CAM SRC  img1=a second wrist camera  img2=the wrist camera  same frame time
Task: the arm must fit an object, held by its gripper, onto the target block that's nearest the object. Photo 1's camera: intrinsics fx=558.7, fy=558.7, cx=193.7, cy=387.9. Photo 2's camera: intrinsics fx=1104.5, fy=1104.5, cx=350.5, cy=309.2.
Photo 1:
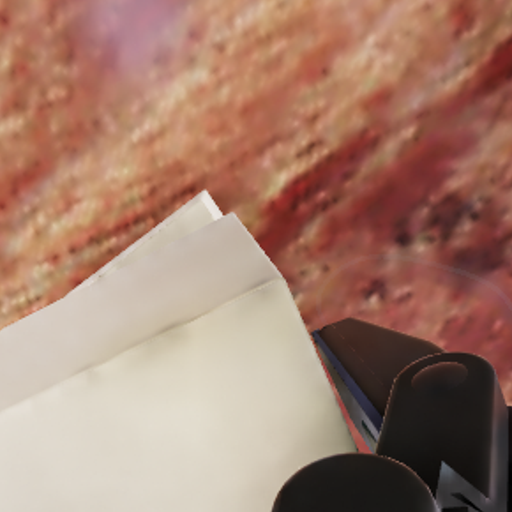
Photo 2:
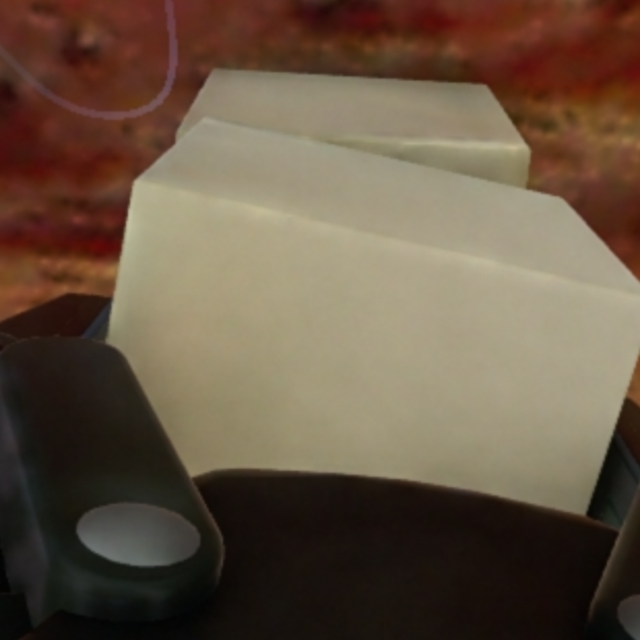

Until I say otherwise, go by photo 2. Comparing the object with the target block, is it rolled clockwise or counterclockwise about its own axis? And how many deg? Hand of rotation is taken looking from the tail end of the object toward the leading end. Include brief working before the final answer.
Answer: Across its leading end, its midline runs from (171, 287) to (515, 364)
Matched to the target block, that would run from (168, 315) to (521, 336)
So it's rolled about 10° clockwise
Answer: clockwise, 10 deg

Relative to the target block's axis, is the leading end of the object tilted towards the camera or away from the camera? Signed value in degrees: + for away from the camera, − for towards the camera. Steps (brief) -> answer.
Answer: If it were straight, the object would be seen about 23° from end-on
It's seen about 18° from end-on
Its tail end leans 23 - 18 = 5° towards the camera, so its leading end points away from the camera
Answer: +5

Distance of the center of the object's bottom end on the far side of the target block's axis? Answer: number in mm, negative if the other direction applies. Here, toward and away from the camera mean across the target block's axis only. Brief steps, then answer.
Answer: Photo 2: leading end at (345, 325), target block at (344, 306)
Photo 1: leading end at (172, 379), target block at (175, 368)
Let g be the gap along the axis, d the offset away from photo 2's camera, and s the offset to the right in photo 2
s ≈ 0.1 mm
In photo 2 it looks 3.3 mm out along the axis: 0.37 g + 0.93 d = 3.3
In photo 1 it looks 2.8 mm out along the axis: 0.34 g - 0.6 d + 0.72 s = 2.8
Solving: g = 8.4 mm, d = 0.2 mm
Answer: +0.2
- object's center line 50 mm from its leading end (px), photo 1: (172, 502)
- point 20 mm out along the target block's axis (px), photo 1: (170, 398)
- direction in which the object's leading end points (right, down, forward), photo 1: [-0.03, -0.42, 0.91]
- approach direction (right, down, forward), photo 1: [0.03, -0.37, 0.93]
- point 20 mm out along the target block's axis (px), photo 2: (344, 352)
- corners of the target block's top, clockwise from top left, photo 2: (174, 126), (534, 147), (494, 465), (173, 449)
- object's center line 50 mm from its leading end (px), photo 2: (342, 447)
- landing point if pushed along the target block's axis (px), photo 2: (345, 307)
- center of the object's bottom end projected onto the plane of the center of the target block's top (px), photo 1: (175, 368)
